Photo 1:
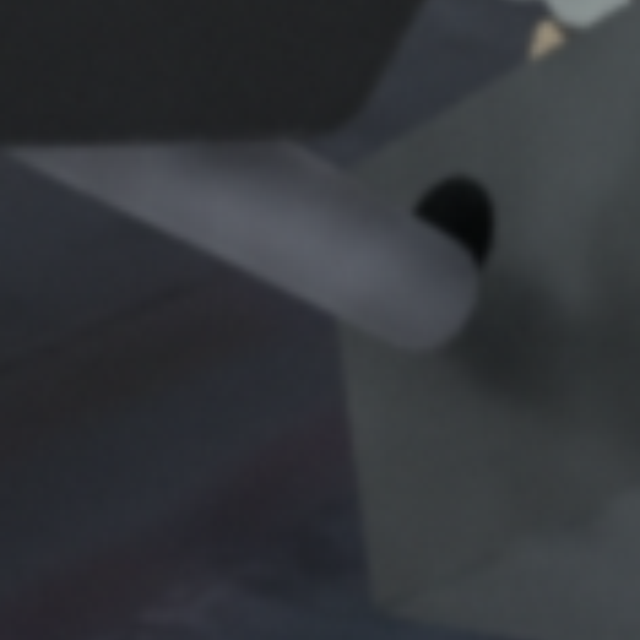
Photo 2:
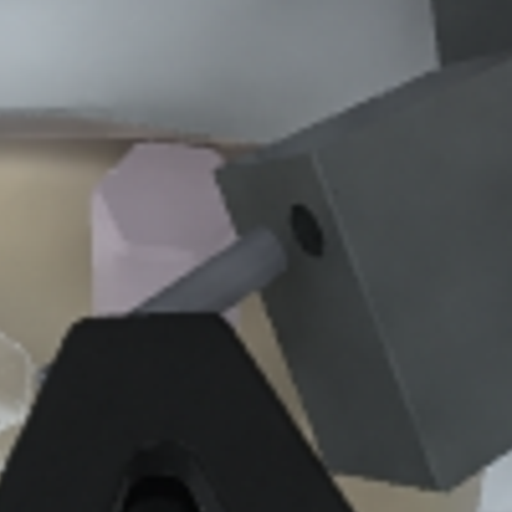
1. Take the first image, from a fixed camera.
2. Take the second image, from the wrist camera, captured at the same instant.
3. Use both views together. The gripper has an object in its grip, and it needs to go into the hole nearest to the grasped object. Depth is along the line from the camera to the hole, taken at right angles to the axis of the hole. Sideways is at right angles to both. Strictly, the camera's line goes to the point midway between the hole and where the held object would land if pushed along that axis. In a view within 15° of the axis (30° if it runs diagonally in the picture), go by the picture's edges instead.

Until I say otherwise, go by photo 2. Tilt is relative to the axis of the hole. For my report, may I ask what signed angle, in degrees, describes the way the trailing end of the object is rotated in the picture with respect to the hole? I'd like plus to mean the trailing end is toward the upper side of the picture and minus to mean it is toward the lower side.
-6.5°
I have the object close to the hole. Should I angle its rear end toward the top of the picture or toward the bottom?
Top
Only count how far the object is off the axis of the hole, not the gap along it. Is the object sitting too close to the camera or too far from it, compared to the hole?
Too far
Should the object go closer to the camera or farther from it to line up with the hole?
Closer
